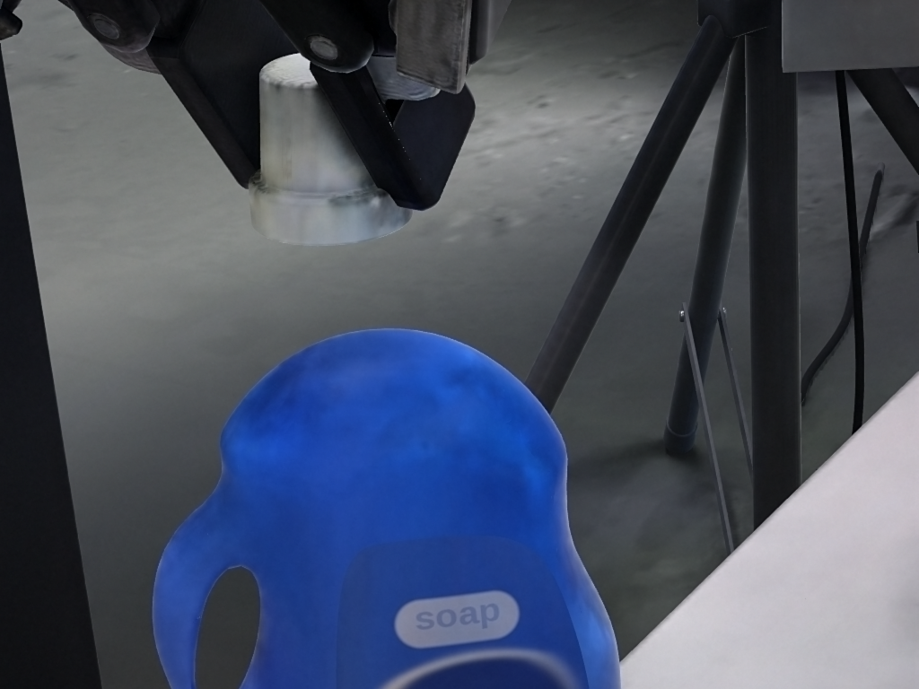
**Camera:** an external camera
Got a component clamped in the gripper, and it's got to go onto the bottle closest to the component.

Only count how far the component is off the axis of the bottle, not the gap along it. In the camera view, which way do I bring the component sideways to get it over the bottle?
To the right
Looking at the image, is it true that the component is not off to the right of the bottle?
Yes
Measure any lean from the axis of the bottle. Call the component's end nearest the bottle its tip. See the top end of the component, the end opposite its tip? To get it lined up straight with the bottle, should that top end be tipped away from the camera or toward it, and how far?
Toward the camera, 4 degrees.
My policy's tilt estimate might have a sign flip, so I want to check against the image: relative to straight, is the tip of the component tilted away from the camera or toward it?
The tip is tilted toward the camera.
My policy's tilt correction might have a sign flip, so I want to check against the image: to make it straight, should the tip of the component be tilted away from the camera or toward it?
The tip should be tilted away from the camera.
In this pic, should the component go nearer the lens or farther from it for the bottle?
Nearer
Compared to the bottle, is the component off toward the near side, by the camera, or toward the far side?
Toward the far side, 3.0 mm.
